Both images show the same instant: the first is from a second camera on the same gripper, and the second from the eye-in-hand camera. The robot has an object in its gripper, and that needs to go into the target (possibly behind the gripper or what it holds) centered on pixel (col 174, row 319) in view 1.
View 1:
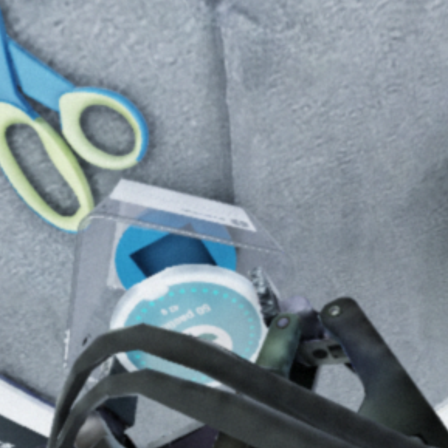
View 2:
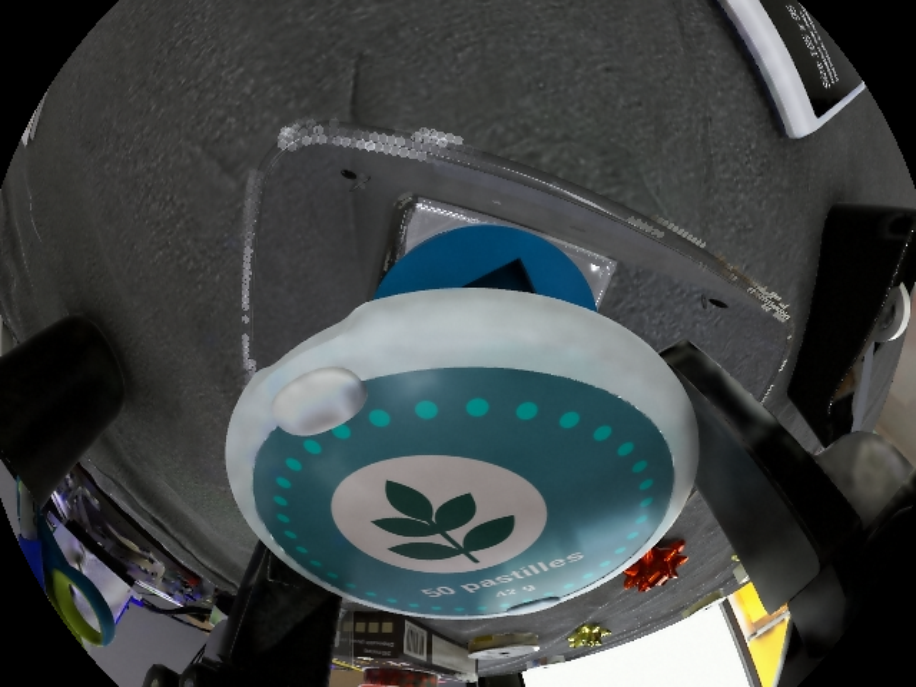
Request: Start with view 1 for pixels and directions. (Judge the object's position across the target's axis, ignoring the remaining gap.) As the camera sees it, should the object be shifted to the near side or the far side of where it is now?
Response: the near side
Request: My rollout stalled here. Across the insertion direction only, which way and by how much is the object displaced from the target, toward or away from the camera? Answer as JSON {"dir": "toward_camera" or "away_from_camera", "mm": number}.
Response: {"dir": "away_from_camera", "mm": 1.0}
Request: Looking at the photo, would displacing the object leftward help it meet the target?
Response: Yes
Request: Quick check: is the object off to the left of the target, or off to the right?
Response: It's off to the right.
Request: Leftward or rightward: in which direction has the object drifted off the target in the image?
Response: Rightward
